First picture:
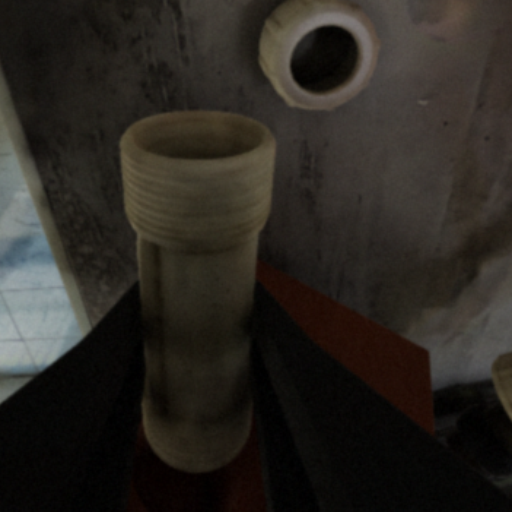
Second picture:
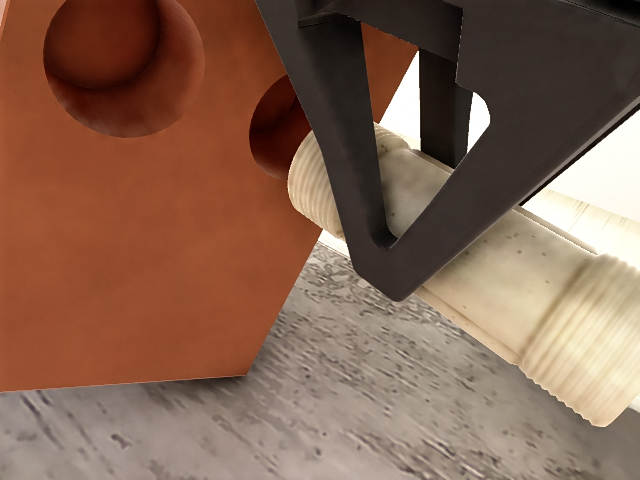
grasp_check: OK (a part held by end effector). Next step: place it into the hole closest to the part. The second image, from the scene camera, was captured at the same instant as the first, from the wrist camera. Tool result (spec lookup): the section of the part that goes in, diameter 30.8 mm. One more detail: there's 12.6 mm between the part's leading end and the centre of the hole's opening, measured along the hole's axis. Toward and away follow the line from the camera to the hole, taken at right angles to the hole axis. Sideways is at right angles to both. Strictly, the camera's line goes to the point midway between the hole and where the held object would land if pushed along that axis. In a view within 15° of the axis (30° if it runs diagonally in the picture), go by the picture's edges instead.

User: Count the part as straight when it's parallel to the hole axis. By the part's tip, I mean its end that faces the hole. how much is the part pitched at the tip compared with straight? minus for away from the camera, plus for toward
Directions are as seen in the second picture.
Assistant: +14°

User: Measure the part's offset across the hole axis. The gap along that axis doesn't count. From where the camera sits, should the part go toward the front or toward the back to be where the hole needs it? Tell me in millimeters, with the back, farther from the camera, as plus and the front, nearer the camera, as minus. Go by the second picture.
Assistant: -4 mm

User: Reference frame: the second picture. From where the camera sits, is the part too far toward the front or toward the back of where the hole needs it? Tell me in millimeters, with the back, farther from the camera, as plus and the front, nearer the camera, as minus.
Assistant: +4 mm

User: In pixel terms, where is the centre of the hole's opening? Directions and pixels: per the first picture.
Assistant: (187, 456)

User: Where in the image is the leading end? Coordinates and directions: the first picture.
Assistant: (197, 415)

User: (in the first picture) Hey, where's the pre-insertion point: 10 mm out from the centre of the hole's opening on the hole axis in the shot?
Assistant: (196, 439)

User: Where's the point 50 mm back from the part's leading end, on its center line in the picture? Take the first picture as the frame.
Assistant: (198, 279)

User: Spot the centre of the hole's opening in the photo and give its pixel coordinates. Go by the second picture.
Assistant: (303, 127)

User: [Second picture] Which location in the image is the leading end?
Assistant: (326, 161)

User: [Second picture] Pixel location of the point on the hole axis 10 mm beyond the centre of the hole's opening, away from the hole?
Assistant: (321, 141)

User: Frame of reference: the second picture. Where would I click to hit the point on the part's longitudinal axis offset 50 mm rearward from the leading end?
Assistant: (483, 261)

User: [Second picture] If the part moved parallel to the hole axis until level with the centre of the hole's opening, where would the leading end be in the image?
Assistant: (303, 142)

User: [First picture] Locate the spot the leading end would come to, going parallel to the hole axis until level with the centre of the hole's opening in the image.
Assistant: (187, 438)

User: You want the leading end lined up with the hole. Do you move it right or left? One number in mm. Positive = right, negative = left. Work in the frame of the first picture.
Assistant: +2
